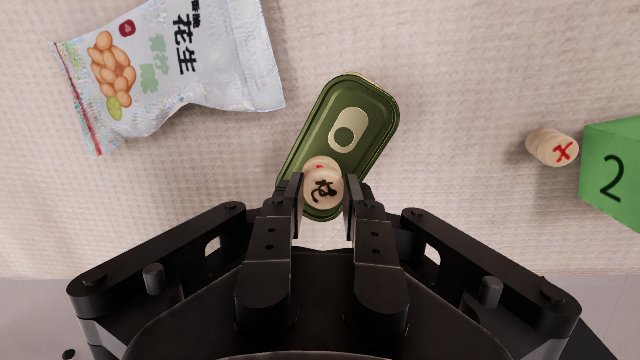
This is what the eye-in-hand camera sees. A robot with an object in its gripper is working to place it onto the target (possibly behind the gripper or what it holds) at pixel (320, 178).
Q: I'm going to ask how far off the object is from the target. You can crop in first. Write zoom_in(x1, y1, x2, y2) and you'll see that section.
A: zoom_in(260, 120, 360, 220)
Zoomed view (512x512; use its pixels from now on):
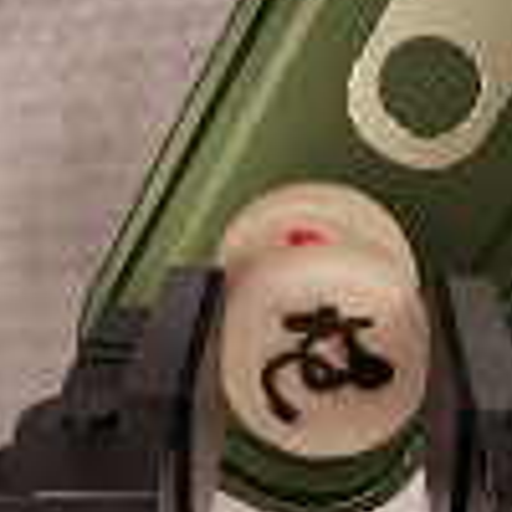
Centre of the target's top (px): (309, 299)
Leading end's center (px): (325, 333)
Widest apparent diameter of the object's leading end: 201 px
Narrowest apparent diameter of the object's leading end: 185 px
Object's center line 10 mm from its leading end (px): (325, 367)
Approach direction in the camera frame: [0.13, -0.38, 0.92]
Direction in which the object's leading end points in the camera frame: [0.02, -0.36, 0.93]
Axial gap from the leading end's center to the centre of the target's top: 0.2 cm
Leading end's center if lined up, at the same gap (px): (307, 306)
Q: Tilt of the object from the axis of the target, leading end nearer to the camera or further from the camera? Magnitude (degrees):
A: Further, 2.8°
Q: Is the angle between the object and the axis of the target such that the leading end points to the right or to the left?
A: Left
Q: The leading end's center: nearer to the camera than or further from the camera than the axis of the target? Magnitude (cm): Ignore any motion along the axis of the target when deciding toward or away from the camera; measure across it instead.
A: Further, 0.3 cm
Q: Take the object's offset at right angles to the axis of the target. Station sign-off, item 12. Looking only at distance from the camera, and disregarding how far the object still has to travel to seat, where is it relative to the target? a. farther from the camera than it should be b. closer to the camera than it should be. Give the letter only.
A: a
